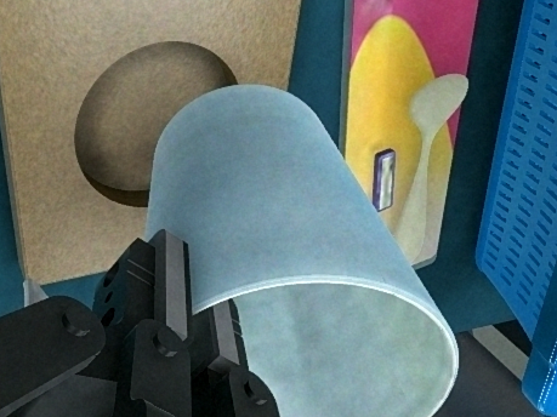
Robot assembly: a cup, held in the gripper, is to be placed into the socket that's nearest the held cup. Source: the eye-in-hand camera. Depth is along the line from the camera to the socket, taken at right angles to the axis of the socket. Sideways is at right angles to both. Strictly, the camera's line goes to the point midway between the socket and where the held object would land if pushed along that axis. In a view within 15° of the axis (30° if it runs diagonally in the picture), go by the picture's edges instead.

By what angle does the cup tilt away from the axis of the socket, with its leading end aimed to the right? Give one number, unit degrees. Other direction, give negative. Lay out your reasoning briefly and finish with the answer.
Leading end at (239, 160)
50 mm back along its center line: (259, 251)
If it were straight, that would be at (312, 236)
The difference has a component of 49.5 px to the left
At about 3.29 px/mm, that's 49.5 / 3.29 = 15.0 mm
Its rear end leans asin(15.0 / 50) = 17° that way, so its leading end points to the right
So: 17

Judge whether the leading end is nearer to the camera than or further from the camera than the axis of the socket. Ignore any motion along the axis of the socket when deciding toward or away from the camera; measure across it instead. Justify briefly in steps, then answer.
Leading end at (239, 160), socket at (161, 130)
Gap along the axis ≈ 30.4 mm
Pushed straight in, it lands at (205, 125)
Its miss has a component of 25.7 px further from the camera
Scale that way ≈ 2.07 px/mm
Offset = 25.7 / 2.07 = 12.4 mm
So: further
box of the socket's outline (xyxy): [74, 41, 242, 207]
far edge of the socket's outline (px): (209, 180)
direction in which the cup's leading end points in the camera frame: [-0.02, -0.66, 0.76]
